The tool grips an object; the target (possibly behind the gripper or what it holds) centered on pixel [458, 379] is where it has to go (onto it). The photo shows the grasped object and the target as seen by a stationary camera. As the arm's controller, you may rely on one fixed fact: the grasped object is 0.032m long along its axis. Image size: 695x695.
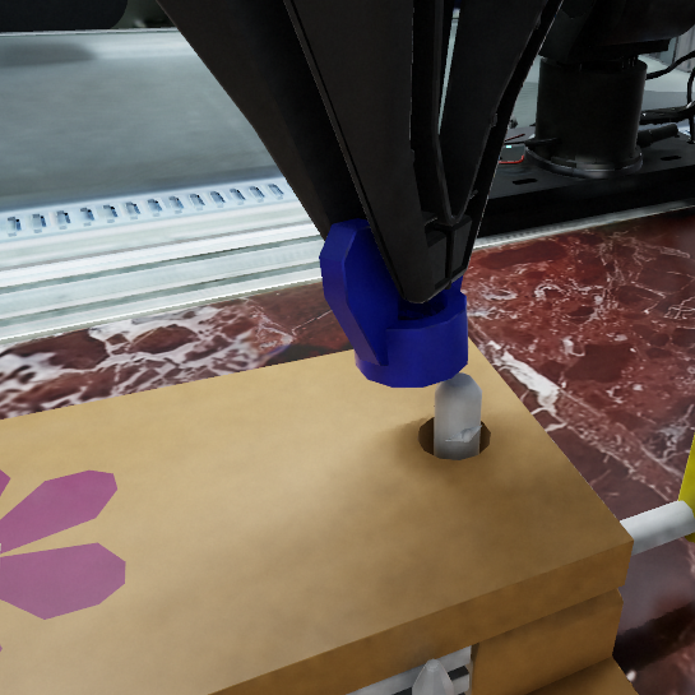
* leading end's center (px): x=413, y=359
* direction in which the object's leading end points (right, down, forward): [-0.01, 0.86, 0.52]
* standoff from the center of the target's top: 2.1 mm
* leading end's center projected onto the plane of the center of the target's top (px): x=413, y=368
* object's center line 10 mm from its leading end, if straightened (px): x=412, y=314
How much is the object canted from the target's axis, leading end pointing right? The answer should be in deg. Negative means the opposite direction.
3
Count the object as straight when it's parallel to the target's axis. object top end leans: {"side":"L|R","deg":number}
{"side":"L","deg":3}
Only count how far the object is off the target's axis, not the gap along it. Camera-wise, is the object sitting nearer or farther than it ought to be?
farther
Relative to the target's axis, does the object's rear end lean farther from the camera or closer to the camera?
farther
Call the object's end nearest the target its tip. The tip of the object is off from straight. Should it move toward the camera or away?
away
